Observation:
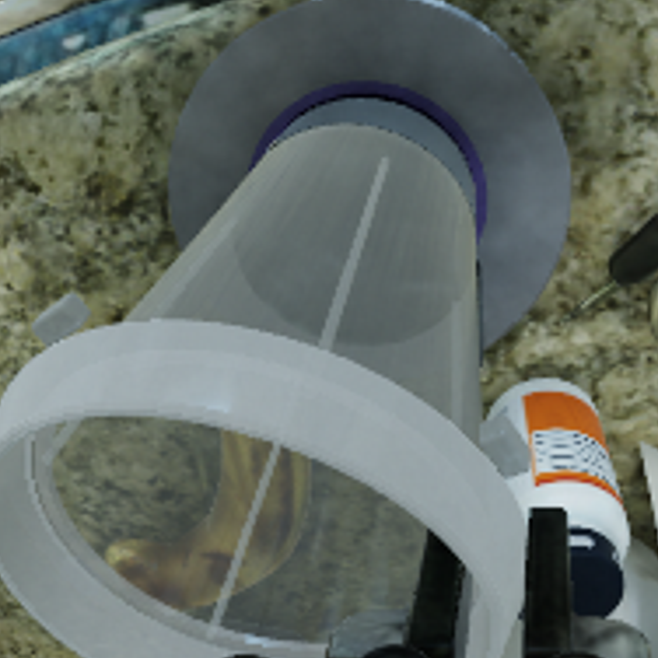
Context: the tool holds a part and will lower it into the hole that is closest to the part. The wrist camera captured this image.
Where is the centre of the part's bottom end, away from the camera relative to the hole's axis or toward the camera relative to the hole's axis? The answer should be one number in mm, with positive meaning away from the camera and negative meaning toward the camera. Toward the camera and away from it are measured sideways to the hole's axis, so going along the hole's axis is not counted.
-4
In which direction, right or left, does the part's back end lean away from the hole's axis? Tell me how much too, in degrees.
Left, 1°
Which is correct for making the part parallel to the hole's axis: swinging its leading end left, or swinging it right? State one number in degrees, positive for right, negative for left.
-1
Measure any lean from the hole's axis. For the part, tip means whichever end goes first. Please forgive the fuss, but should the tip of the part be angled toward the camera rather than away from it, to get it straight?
No
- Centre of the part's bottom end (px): [368, 197]
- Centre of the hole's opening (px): [365, 201]
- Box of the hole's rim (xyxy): [257, 93, 474, 301]
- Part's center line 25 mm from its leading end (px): [355, 234]
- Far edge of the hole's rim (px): [335, 296]
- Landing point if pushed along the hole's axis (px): [370, 190]
